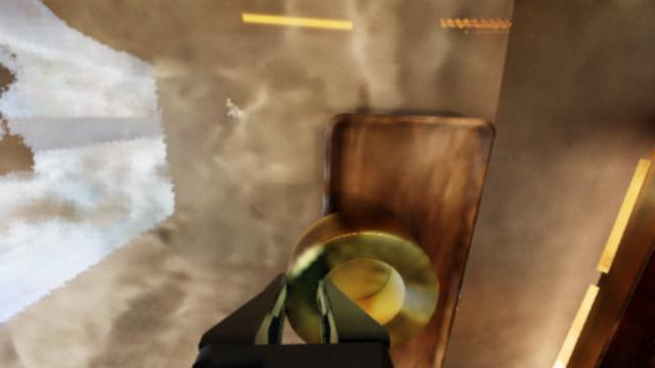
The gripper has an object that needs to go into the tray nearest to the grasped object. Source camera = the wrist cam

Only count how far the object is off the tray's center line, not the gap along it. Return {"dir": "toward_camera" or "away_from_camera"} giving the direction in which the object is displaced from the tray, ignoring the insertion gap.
{"dir": "toward_camera"}
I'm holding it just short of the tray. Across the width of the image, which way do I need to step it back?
To the right.
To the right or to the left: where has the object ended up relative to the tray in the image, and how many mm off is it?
To the left, 28 mm
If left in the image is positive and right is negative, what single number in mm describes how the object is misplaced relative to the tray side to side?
+28 mm
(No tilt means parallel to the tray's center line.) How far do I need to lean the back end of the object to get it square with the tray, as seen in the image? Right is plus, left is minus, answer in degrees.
-3.1°
